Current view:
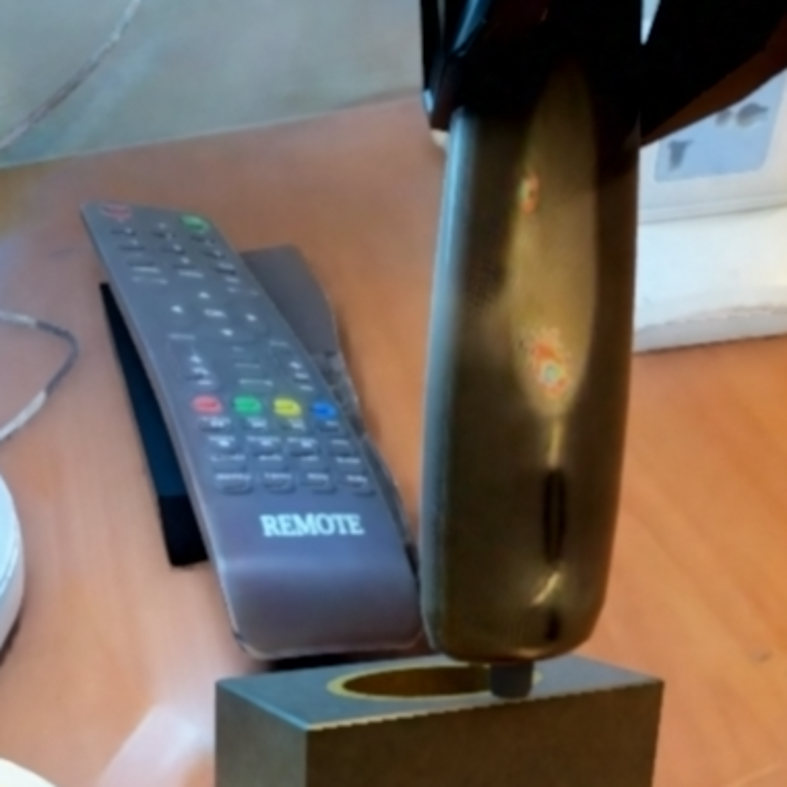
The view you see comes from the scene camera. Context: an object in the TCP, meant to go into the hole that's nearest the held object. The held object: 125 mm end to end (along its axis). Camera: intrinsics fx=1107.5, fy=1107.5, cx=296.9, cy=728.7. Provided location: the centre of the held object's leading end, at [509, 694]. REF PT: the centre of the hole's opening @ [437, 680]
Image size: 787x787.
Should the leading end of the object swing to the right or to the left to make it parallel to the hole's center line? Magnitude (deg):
1° left
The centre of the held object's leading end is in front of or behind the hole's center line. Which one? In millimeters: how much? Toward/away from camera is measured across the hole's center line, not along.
13.9 mm in front
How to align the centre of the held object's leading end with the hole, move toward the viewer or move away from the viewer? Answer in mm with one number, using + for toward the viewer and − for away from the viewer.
-13.9
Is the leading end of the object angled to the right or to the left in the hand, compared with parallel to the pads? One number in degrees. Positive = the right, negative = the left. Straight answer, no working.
1
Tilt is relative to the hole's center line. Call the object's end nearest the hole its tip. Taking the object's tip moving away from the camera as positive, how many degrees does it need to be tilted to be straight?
-2°
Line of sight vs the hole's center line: 76°
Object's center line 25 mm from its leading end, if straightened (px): [521, 546]
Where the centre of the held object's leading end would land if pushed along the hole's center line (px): [508, 704]
